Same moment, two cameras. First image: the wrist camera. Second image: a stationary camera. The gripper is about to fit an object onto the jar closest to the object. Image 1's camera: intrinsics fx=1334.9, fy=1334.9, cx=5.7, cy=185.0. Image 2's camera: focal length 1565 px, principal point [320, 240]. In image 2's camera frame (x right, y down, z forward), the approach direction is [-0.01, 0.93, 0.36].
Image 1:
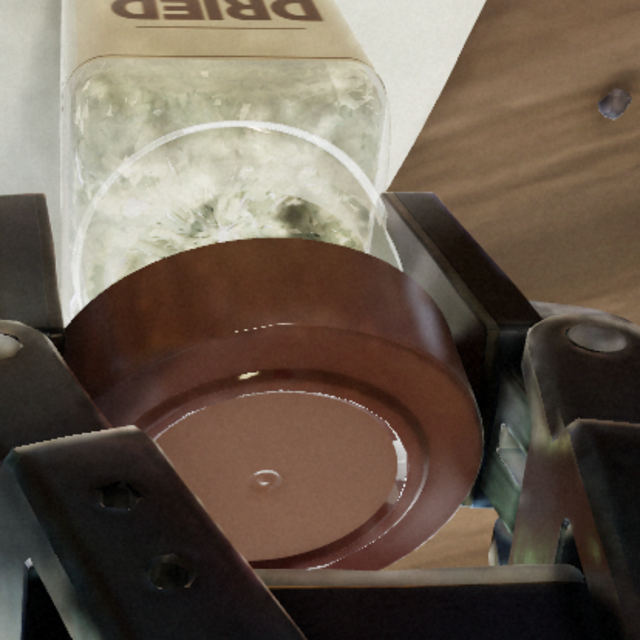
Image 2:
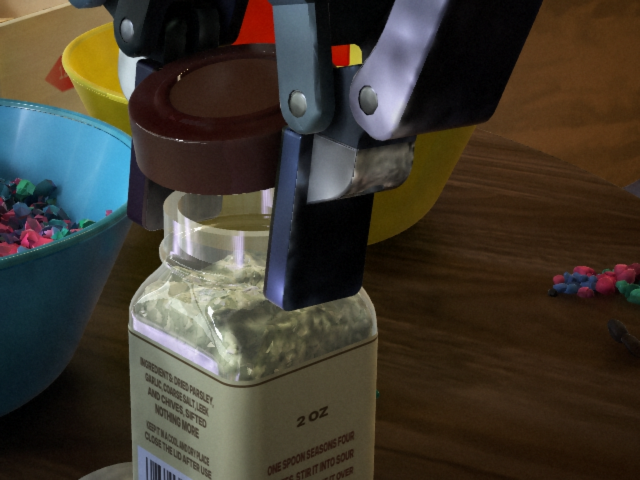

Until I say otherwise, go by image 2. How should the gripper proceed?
Swing the object's back end 8 deg right and 10 deg to the far side, pivoting on its leading end. Shift the object 2.1 mm right. Then guide it straight on.
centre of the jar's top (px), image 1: [243, 311]
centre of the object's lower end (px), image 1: [245, 390]
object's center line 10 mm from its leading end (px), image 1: [260, 462]
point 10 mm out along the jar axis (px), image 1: [254, 358]
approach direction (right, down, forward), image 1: [0.03, -0.44, 0.90]
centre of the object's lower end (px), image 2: [242, 141]
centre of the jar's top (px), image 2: [252, 204]
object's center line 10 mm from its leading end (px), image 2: [235, 98]
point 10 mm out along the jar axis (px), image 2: [252, 159]
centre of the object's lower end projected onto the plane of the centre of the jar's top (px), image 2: [242, 204]
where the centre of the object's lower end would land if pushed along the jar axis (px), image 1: [230, 322]
